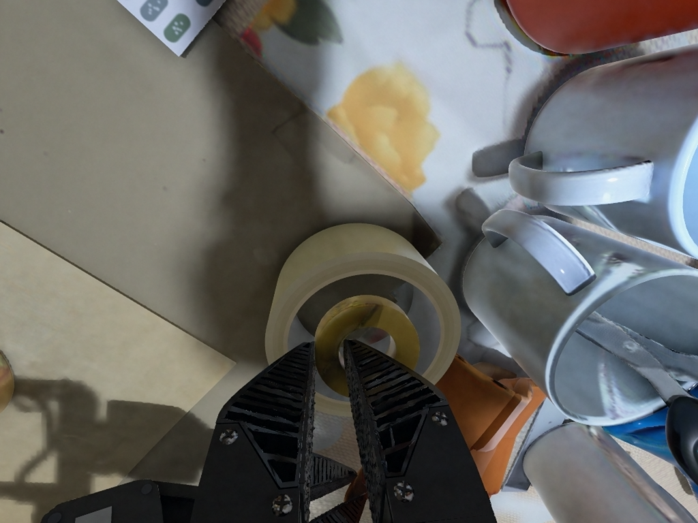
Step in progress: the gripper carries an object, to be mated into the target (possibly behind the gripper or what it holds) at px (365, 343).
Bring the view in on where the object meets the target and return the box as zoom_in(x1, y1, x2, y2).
zoom_in(200, 140, 520, 460)
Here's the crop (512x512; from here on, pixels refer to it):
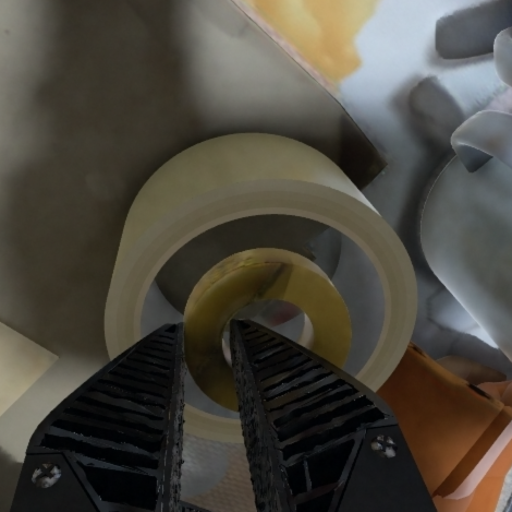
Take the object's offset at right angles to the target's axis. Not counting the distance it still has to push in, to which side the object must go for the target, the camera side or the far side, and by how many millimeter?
To the far side, 4.9 mm.
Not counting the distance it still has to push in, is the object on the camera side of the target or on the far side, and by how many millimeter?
On the camera side, 4.9 mm.
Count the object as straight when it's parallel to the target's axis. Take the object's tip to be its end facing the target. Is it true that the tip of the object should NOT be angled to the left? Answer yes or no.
yes
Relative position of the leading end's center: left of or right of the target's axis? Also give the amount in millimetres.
0.5 mm left
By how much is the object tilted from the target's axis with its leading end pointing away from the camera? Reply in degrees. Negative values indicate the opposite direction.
7.3
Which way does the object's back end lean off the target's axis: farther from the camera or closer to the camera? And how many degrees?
7.3 deg closer
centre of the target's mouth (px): (265, 326)
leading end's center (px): (262, 321)
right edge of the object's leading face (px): (338, 301)
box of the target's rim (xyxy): [140, 214, 385, 420]
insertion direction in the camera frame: [-0.10, -0.38, 0.92]
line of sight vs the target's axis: 37.9 deg
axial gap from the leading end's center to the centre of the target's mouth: 3.8 mm
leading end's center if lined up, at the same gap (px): (267, 334)
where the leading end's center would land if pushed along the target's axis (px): (260, 313)
